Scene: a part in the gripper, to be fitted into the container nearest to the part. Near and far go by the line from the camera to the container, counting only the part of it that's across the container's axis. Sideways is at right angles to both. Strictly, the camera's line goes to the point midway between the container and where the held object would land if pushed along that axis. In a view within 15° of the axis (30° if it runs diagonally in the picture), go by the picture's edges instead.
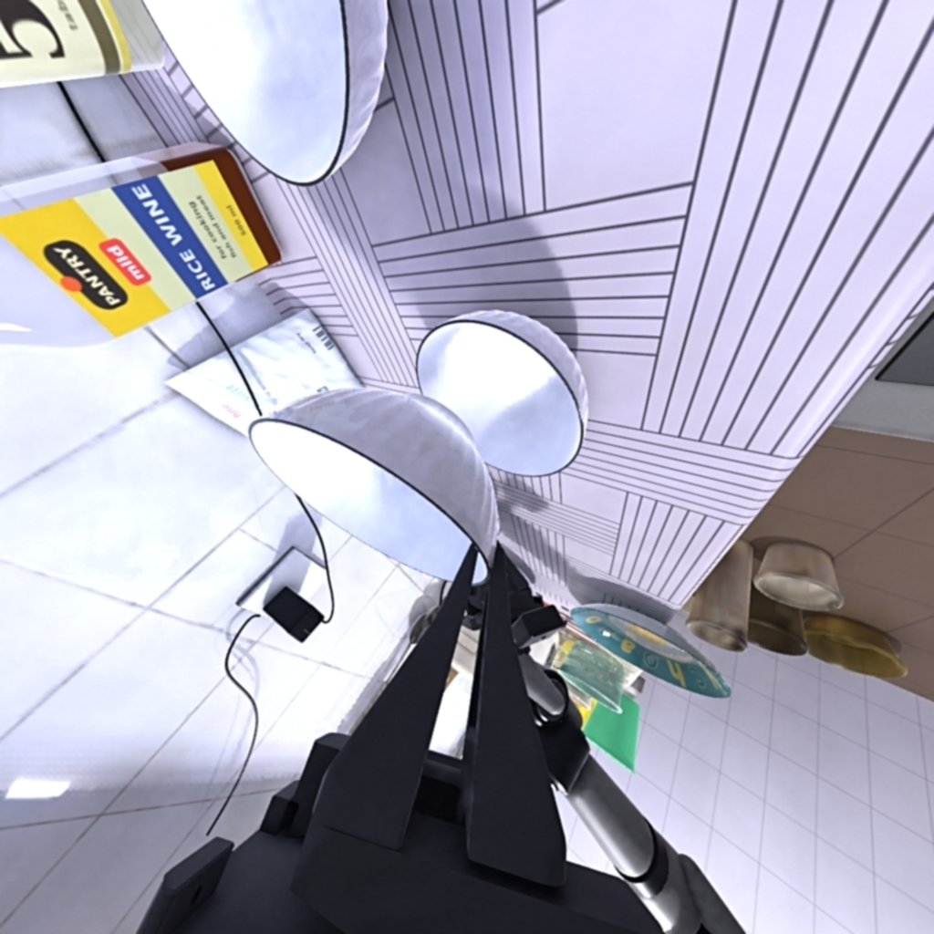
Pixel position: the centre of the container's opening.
(489, 412)
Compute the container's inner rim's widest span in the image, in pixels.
189 px
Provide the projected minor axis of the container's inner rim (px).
120 px
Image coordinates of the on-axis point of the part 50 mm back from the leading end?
(376, 509)
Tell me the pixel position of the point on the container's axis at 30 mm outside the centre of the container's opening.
(463, 445)
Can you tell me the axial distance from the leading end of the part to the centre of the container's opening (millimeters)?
40.8 mm
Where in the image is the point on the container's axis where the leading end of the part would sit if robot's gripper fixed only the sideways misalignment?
(452, 458)
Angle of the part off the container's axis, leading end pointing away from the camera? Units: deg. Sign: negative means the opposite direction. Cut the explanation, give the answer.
6
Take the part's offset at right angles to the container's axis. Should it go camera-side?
No.
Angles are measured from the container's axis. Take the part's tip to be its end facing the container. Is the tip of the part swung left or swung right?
It's swung left.
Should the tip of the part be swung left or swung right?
It should be swung right.
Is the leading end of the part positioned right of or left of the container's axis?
left
